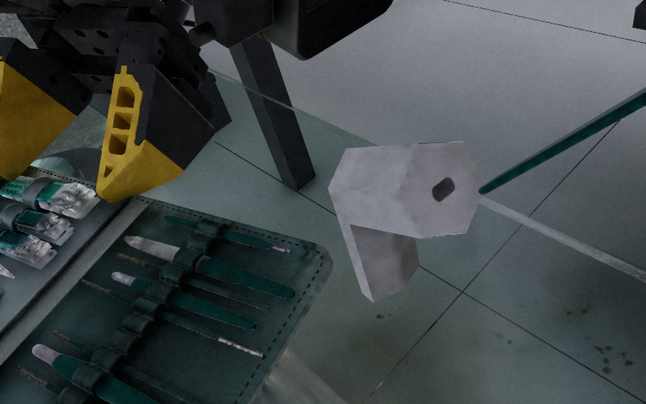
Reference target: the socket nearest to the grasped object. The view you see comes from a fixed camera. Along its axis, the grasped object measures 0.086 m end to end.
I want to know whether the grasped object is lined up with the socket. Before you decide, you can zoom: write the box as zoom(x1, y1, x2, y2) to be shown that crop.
zoom(410, 100, 580, 270)
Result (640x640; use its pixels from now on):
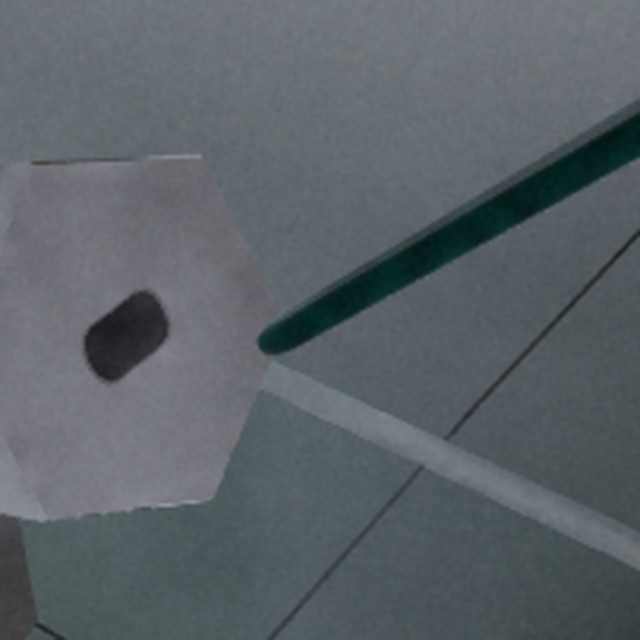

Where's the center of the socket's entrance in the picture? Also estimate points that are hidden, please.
[126, 336]

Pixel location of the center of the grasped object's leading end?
[267, 343]

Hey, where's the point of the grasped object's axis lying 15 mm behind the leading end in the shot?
[435, 245]

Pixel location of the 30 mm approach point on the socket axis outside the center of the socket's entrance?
[447, 354]

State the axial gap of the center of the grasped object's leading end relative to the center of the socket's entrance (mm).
14.6

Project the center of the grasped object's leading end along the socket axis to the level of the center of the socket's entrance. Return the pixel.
[128, 335]

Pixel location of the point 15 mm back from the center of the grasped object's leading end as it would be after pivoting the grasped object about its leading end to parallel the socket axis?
[444, 353]

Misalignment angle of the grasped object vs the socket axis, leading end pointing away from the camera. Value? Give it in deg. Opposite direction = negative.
0

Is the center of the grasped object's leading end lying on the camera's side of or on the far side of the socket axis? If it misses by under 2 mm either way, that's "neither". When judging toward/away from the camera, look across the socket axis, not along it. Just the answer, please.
neither

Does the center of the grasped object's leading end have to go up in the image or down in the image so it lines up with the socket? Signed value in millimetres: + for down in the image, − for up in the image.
0.1

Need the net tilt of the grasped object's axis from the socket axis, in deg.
24
